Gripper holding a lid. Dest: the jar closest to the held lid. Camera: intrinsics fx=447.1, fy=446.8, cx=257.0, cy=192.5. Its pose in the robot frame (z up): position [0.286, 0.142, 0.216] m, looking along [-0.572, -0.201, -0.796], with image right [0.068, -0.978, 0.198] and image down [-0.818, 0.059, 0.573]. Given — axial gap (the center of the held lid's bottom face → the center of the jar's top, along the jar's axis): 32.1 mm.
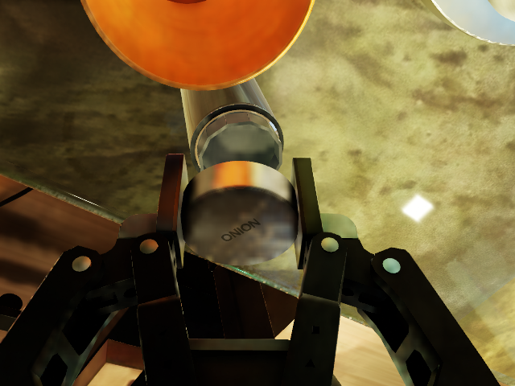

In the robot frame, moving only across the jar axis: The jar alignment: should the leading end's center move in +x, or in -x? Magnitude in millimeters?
+x, 0.2 mm

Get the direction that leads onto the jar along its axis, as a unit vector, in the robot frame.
[0.00, 0.00, -1.00]

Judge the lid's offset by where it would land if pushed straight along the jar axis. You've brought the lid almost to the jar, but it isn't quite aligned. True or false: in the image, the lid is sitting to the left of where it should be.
True

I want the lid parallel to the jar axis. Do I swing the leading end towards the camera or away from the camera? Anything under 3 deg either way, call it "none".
Away

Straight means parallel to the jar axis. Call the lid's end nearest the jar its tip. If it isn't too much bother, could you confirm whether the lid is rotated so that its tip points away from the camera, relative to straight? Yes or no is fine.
No

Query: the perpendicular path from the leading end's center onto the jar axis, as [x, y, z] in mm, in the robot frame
[0.2, -6.1, 0.0]

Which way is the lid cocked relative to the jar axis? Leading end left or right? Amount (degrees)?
Right, 11 deg

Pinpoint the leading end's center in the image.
(240, 204)

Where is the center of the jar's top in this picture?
(241, 160)

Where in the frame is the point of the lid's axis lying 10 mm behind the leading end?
(239, 224)

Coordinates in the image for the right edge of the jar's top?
(282, 147)

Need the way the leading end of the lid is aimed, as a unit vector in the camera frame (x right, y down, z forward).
[-0.03, -0.69, 0.72]

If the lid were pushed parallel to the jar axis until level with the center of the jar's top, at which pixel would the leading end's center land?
(227, 161)
